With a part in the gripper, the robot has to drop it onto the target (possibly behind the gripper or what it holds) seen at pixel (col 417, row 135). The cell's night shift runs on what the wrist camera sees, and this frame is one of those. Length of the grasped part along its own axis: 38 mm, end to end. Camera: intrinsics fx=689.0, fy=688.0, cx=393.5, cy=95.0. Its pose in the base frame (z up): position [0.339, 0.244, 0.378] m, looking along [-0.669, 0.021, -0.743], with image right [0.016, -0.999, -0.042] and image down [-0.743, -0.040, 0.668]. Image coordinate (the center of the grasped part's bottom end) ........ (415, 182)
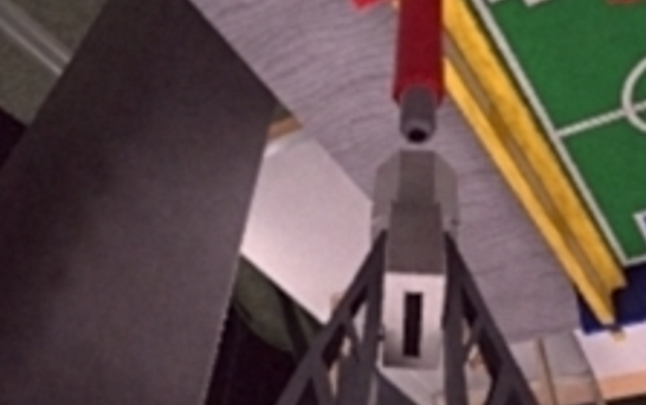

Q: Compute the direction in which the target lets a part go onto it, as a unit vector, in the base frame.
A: [0.00, 0.00, -1.00]

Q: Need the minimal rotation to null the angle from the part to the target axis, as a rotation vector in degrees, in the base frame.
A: [0, -14, 0]

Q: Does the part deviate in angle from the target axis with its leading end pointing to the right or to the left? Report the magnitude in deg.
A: 0°

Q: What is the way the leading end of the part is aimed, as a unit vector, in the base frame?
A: [-0.24, 0.00, -0.97]

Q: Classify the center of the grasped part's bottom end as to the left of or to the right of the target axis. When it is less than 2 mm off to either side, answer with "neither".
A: neither

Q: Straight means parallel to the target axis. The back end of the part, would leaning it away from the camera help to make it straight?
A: Yes

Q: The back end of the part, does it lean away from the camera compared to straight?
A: No

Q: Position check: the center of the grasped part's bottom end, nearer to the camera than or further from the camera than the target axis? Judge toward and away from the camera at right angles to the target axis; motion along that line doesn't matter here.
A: Nearer
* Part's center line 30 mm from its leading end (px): (413, 288)
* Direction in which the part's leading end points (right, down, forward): [0.04, -0.47, 0.88]
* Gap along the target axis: 16.7 mm
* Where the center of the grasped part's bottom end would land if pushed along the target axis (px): (417, 124)
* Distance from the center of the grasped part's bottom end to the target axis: 3.5 mm
